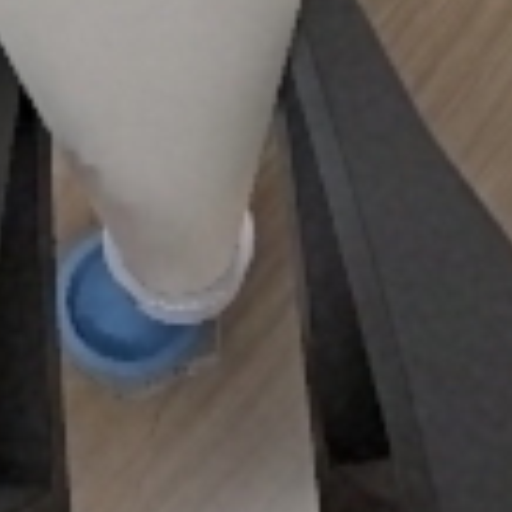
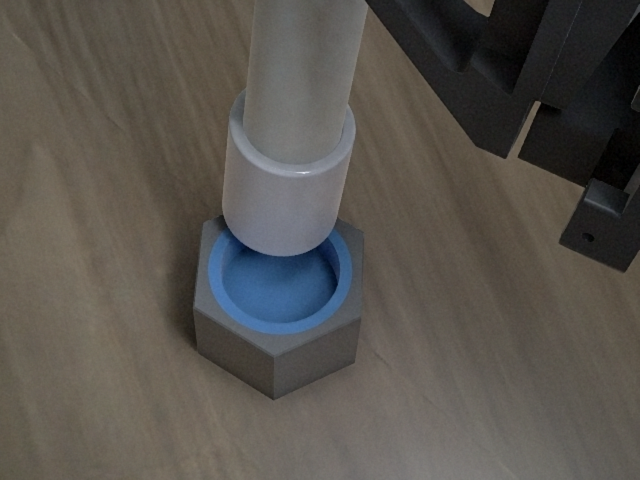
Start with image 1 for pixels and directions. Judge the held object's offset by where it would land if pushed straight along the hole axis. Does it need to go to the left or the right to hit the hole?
left
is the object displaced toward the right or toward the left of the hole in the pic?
toward the right
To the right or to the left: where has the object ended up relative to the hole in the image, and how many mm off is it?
To the right, 15.0 mm
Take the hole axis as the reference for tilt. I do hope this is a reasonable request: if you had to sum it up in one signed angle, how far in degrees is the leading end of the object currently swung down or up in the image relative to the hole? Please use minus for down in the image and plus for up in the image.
+2°
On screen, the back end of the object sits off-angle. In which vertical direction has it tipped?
Down
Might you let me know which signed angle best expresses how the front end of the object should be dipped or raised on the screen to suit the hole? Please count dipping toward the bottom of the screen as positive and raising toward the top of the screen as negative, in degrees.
+2°
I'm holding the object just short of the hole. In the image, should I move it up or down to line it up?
down
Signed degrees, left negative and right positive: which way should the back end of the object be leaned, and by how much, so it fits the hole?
-4°
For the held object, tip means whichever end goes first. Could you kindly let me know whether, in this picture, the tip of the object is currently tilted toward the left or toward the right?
The tip is tilted toward the left.
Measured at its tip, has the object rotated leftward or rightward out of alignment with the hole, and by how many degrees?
Leftward, 4°
